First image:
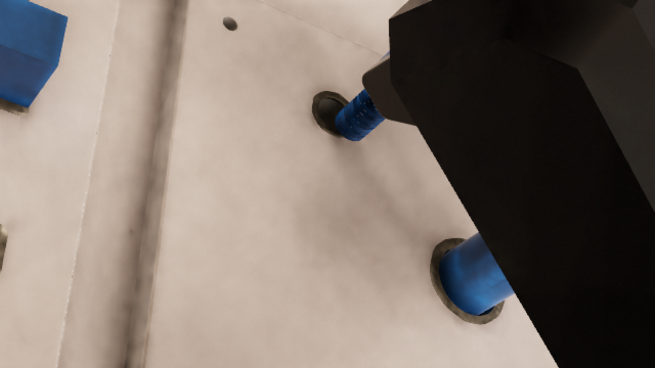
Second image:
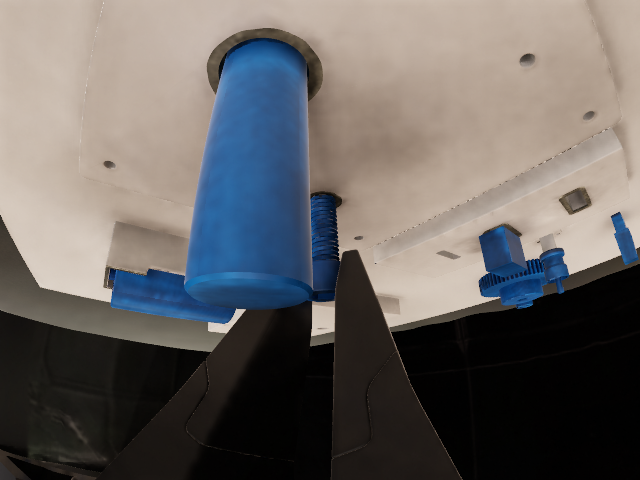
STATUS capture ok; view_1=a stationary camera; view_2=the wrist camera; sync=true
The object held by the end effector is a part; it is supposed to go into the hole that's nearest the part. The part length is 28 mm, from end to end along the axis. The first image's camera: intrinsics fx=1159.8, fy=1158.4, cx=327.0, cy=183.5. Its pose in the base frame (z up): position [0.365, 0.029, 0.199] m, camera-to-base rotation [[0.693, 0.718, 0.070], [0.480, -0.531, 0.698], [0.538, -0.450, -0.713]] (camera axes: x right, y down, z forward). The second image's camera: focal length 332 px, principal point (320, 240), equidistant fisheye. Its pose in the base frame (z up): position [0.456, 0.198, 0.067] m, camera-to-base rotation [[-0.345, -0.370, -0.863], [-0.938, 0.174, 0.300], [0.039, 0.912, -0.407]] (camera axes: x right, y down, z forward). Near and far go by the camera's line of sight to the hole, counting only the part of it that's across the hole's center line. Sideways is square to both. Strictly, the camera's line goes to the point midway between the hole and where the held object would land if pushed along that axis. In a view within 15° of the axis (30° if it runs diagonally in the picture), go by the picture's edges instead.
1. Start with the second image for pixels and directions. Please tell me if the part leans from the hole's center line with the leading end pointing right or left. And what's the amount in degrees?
right, 0.1°
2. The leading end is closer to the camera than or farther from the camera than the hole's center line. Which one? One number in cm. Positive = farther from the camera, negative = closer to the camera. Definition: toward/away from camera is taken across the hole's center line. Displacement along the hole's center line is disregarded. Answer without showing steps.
-0.46
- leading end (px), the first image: (349, 126)
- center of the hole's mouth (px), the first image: (334, 114)
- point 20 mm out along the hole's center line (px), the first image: (384, 69)
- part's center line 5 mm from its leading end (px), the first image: (361, 115)
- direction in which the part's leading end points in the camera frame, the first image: [-0.53, 0.46, 0.71]
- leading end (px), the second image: (321, 201)
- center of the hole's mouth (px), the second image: (321, 202)
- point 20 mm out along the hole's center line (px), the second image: (324, 264)
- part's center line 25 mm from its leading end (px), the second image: (325, 285)
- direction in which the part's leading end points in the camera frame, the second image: [-0.04, -0.92, 0.39]
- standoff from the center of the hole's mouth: 0.23 cm
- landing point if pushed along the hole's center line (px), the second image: (321, 194)
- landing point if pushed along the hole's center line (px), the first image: (344, 131)
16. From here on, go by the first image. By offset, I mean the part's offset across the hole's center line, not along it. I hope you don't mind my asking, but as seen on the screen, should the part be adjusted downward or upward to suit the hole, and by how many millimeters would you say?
Upward, 4.4 mm
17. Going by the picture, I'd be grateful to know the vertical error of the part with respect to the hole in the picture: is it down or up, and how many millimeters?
Down, 4.4 mm
